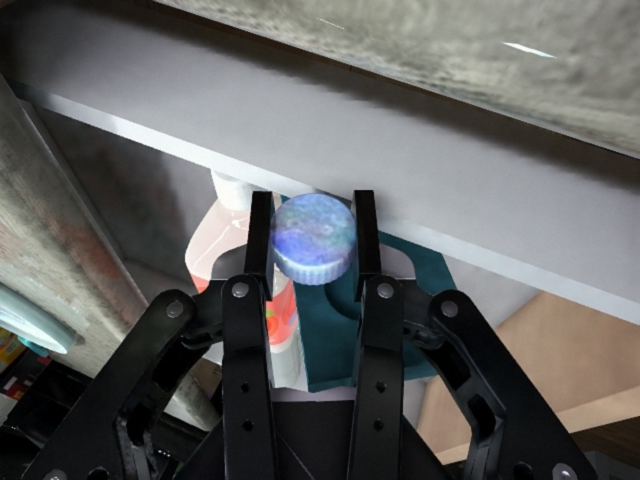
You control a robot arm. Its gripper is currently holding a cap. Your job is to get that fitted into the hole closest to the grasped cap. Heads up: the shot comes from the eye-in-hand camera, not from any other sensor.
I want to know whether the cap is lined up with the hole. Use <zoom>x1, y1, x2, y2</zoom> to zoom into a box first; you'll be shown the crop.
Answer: <zoom>120, 100, 440, 420</zoom>
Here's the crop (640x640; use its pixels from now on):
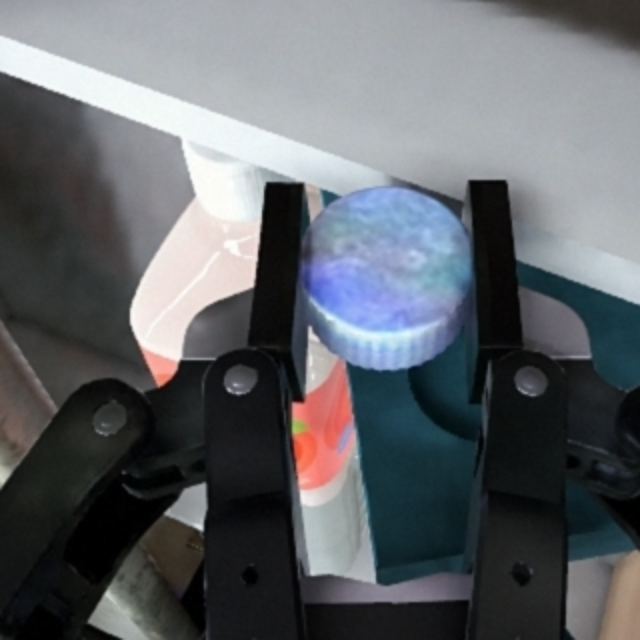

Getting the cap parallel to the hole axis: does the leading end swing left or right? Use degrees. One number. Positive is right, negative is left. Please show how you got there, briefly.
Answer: Leading end at (386, 294)
10 mm back along its center line: (386, 268)
If it were straight, that would be at (385, 262)
The difference has a component of 1.8 px right
At about 5.37 px/mm, that's 1.8 / 5.37 = 0.3 mm
Its back end leans asin(0.3 / 10) = 2° that way, so its leading end points left
Answer: 2

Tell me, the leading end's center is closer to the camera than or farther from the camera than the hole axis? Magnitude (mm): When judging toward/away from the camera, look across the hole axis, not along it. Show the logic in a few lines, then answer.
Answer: Leading end at (386, 294), hole at (486, 369)
Gap along the axis ≈ 23.9 mm
Pushed straight in, it lands at (389, 357)
Its miss has a component of 6.4 px farther from the camera
Scale that way ≈ 3.93 px/mm
Offset = 6.4 / 3.93 = 1.6 mm
Answer: Farther, 1.6 mm

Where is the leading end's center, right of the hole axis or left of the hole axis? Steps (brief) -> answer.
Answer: Leading end at (386, 294), hole at (486, 369)
Gap along the axis ≈ 23.9 mm
Pushed straight in, it lands at (389, 357)
Its miss has a component of 97.3 px left
Scale that way ≈ 4.55 px/mm
Offset = 97.3 / 4.55 = 21.4 mm
Answer: Left

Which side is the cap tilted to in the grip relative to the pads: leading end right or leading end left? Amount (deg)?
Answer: 0°

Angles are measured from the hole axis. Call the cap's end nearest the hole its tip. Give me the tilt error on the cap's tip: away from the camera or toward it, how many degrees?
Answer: Away from the camera, 7°

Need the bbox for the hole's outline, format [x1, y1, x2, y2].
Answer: [407, 305, 565, 442]

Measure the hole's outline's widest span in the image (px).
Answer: 158 px

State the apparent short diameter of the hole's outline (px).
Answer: 136 px

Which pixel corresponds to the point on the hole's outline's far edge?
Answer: (486, 305)

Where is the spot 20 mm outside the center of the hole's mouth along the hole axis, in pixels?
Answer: (494, 318)
